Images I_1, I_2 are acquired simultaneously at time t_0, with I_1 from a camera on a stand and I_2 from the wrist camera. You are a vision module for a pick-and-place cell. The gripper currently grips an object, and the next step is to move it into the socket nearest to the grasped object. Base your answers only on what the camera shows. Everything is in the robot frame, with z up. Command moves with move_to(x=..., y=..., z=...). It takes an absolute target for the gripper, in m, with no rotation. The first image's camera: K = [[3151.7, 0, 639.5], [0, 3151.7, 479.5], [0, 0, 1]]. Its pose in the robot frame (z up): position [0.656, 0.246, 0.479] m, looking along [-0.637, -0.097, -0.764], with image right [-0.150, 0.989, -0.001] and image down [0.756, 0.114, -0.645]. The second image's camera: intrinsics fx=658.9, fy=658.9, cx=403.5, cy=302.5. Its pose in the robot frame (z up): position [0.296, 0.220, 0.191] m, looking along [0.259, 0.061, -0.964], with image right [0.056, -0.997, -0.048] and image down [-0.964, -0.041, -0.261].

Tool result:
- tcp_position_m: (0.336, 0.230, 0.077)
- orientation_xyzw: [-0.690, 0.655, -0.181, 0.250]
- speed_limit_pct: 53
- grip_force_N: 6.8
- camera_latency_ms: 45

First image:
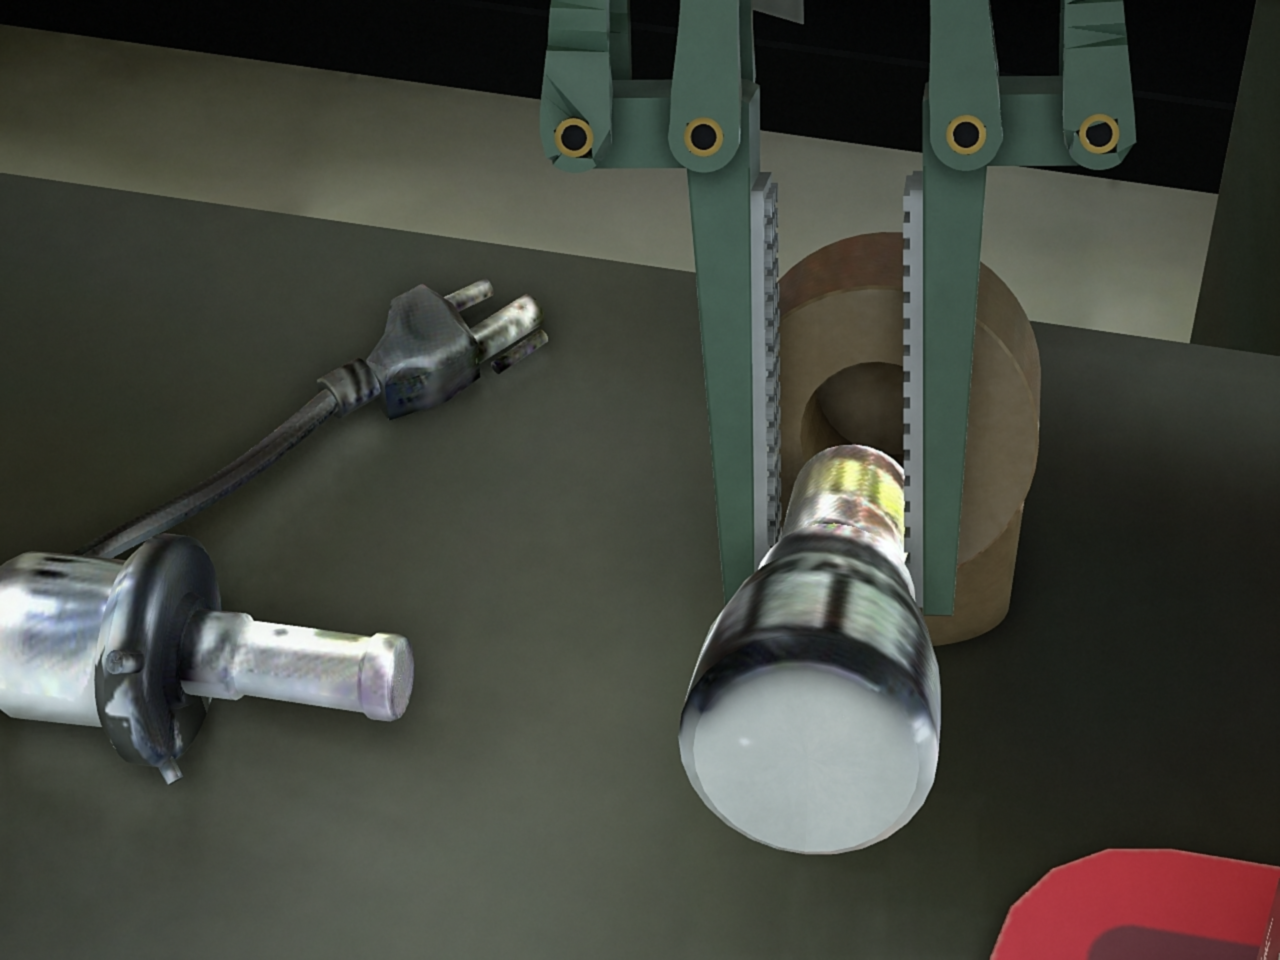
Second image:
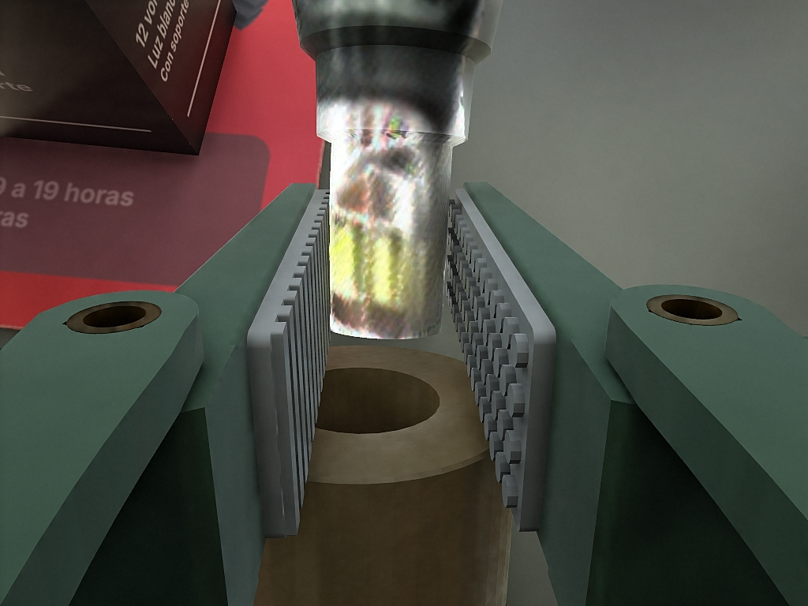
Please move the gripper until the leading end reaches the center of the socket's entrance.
move_to(x=0.324, y=0.233, z=0.079)
